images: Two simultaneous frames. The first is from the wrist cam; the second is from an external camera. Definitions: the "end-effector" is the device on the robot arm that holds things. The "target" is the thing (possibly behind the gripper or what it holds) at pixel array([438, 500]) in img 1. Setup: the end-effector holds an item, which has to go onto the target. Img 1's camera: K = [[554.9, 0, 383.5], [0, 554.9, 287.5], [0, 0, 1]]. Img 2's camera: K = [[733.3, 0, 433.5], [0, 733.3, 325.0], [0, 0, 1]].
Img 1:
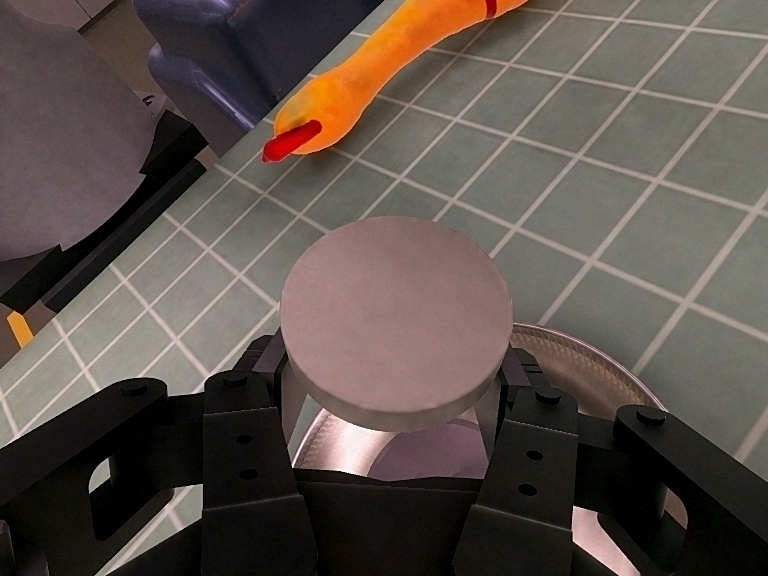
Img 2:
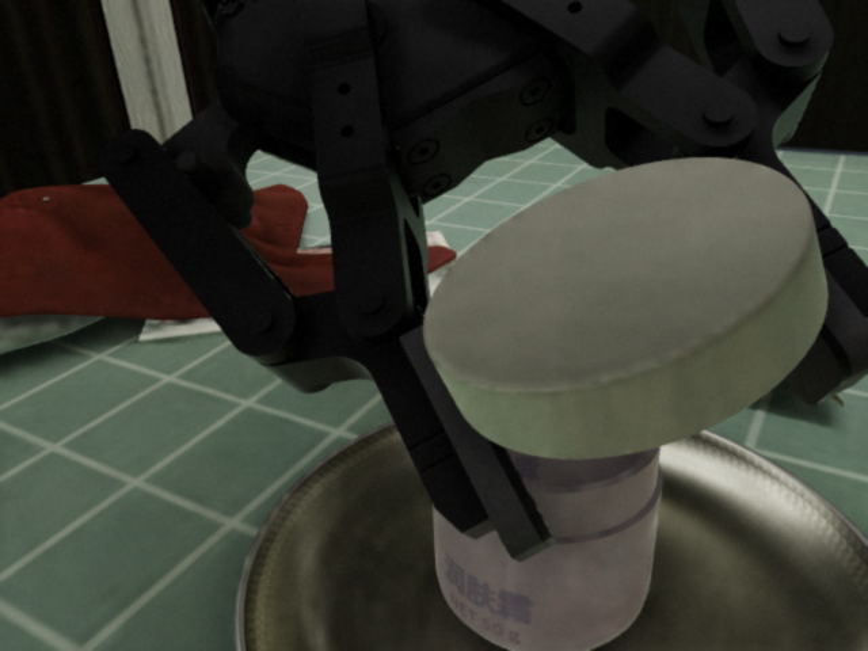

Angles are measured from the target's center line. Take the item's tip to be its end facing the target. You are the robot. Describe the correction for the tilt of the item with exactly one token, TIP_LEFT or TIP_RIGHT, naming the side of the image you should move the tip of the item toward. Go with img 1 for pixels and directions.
TIP_RIGHT

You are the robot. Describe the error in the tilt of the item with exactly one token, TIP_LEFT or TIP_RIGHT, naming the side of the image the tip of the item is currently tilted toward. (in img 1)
TIP_LEFT

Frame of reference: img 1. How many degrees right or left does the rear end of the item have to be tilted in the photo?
23° left.

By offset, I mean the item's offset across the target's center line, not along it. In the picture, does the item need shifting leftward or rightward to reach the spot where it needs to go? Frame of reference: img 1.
It needs shifting leftward.

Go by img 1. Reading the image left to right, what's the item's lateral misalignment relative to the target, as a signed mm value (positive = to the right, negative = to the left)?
+2.5 mm

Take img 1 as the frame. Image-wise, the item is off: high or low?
High

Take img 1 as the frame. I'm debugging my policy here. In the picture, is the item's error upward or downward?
Upward

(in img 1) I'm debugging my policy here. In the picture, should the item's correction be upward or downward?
Downward
